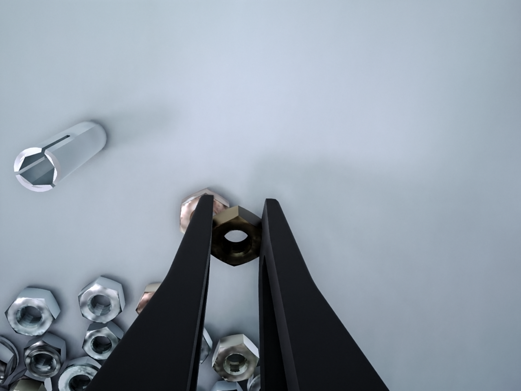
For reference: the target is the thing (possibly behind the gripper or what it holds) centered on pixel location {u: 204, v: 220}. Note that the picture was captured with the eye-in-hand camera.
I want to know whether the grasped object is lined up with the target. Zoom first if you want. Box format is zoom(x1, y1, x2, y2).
zoom(150, 110, 320, 280)
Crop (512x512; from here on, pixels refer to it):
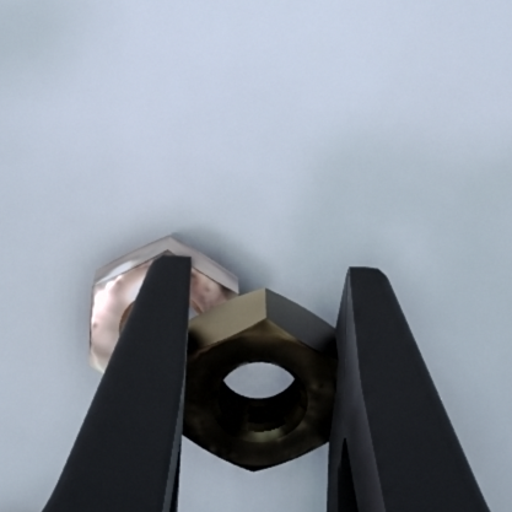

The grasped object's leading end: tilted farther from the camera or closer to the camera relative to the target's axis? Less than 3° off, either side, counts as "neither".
closer

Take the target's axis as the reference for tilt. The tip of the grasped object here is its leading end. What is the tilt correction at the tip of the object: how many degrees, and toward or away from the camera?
12° away from the camera

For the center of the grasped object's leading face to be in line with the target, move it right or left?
left

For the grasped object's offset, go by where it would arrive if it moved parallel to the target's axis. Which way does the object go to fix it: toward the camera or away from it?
Away from the camera, 3.3 mm.

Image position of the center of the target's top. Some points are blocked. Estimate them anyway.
[163, 332]

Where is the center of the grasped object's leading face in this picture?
[258, 360]

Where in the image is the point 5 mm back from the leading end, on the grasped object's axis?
[259, 388]

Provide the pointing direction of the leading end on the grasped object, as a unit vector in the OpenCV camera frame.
[-0.05, -0.46, 0.88]

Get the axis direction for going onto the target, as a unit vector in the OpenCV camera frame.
[-0.08, -0.28, 0.96]

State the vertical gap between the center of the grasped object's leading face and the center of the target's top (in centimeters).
1.82 cm

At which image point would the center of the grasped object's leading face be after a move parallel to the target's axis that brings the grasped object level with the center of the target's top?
[253, 303]
